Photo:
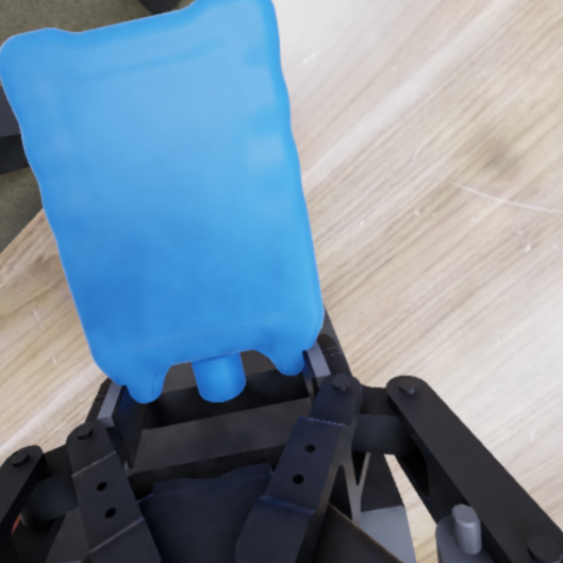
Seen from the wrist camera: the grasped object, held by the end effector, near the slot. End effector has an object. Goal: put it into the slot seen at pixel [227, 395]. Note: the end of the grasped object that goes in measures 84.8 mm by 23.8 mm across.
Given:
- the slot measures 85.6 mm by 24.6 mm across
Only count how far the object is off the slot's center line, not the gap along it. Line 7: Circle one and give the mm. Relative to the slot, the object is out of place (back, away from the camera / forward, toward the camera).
Forward, toward the camera, 26.7 mm

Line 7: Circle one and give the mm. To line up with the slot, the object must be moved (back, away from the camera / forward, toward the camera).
Back, away from the camera, 26.7 mm

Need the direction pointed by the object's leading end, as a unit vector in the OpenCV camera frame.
[0.20, 0.95, 0.25]

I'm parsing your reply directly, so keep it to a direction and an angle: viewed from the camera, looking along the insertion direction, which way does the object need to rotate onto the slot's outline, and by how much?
clockwise 3°

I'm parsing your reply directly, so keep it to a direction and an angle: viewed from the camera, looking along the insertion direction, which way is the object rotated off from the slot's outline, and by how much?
counterclockwise 3°

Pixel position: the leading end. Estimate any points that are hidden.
(222,387)

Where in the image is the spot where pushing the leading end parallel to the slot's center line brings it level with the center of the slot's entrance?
(238,435)

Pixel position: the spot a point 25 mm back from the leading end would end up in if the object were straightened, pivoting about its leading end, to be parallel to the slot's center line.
(205,333)

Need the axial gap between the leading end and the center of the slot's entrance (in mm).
24.2 mm

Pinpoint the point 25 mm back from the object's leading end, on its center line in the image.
(209,332)
